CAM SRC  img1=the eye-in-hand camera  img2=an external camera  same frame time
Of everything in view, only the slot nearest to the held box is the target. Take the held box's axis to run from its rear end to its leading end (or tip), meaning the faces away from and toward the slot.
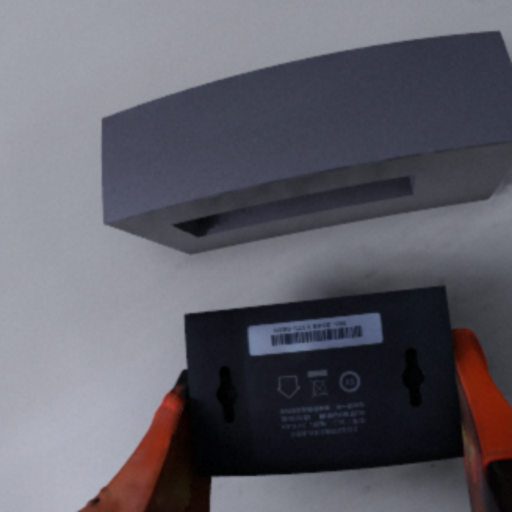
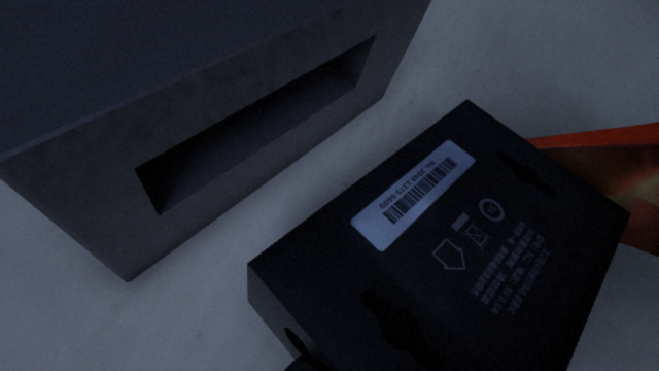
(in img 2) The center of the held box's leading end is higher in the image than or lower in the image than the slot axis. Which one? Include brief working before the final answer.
Leading end at (372, 186), slot at (279, 115)
Gap along the axis ≈ 34.4 mm
Pushed straight in, it lands at (285, 106)
Its miss has a component of 10.1 px toward the top of the picture
Scale that way ≈ 3.43 px/mm
Offset = 10.1 / 3.43 = 2.9 mm
Answer: higher
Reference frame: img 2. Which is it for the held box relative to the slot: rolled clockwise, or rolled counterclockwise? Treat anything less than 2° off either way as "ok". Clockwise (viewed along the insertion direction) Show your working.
Across its leading end, its midline runs from (247, 284) to (449, 125)
Matched to the slot, that would run from (247, 288) to (452, 121)
So it's rolled about 3° clockwise
Answer: clockwise
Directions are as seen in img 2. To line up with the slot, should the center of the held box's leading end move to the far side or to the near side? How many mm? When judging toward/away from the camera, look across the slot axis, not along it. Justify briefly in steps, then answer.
Img 2: leading end at (372, 186), slot at (279, 115)
Img 1: leading end at (315, 305), slot at (295, 207)
Let g be the gap along the axis, d the offset away from img 2's camera, and s the offset downward in img 2
s ≈ -3.0 mm
In img 2 it looks 30.6 mm out along the axis: 0.9 g + 0.43 d + 0.01 s = 30.6
In img 1 it looks 1.5 mm across the axis (right is positive): 0.69 d - 0.72 s = 1.5
Solving: g = 34.5 mm, d = -1.0 mm
Answer: far side, 1.0 mm
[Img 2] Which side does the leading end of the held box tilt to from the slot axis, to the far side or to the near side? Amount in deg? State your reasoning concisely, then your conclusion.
If it were straight, the held box would be seen about 84° from end-on
It's seen about 78° from end-on
Its rear end leans 84 - 78 = 6° to the near side, so its leading end points to the far side
Answer: far side, 6°
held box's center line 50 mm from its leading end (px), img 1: (330, 458)
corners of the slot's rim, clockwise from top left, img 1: (170, 225), (416, 174), (413, 194), (197, 237)
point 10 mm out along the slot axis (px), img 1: (299, 235)
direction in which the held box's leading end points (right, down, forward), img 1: [-0.10, -0.98, 0.17]
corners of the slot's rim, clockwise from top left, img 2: (134, 168), (376, 33), (355, 87), (158, 216)
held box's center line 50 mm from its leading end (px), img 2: (535, 332)
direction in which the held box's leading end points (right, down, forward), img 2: [-0.69, -0.65, 0.31]
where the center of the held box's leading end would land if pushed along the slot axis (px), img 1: (299, 204)
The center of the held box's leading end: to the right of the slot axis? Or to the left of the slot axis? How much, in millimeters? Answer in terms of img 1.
right, 1.6 mm
